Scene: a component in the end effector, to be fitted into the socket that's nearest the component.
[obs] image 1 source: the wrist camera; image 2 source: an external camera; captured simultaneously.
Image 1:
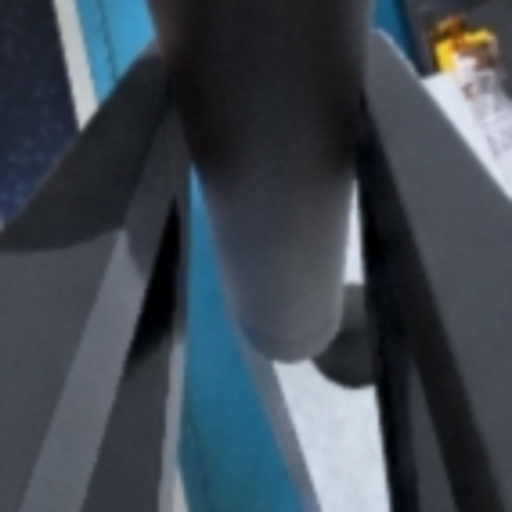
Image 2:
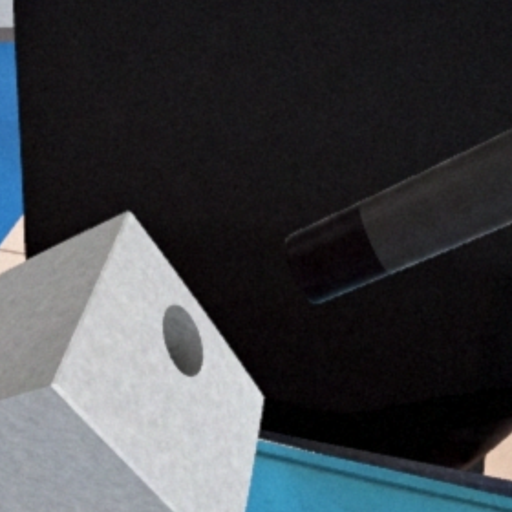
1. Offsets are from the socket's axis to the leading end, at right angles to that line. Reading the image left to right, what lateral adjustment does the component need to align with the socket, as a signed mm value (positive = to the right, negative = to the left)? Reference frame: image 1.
+11 mm
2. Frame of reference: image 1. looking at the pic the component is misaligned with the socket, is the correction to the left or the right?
to the right
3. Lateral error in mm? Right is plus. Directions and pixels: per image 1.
-11 mm
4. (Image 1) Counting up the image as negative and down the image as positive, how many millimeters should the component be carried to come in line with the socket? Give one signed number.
-4 mm
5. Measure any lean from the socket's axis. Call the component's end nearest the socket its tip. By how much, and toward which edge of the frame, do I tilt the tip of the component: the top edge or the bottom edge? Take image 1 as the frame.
4.6° toward the bottom edge
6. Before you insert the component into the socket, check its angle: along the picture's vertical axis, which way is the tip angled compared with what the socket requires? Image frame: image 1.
Up
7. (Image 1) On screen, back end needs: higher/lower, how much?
Higher, 4.6°
